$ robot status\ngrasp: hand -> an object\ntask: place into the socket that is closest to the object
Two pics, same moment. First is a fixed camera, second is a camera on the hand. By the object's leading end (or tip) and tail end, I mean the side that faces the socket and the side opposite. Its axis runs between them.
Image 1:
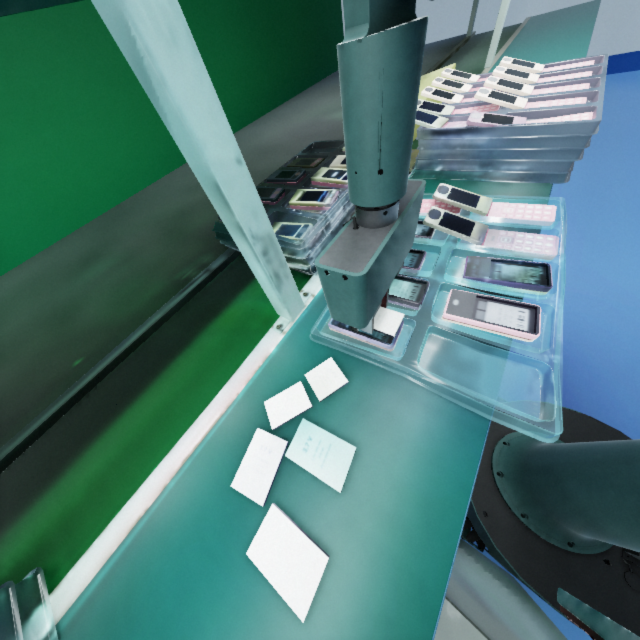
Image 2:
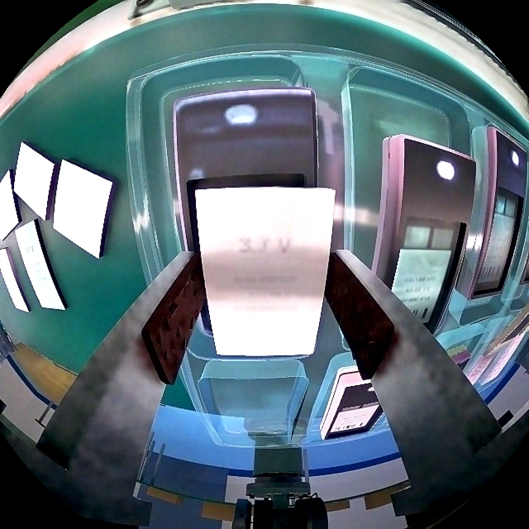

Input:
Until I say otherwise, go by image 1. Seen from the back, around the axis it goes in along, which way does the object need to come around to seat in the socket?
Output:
Counterclockwise
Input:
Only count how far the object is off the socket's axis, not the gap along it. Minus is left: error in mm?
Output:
5.3 mm
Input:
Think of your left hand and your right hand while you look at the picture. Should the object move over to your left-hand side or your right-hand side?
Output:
It should move over to the left-hand side.
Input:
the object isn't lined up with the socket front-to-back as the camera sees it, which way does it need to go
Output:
forward, toward the camera
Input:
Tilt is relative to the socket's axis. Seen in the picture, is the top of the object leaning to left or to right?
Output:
right
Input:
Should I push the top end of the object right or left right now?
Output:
Left
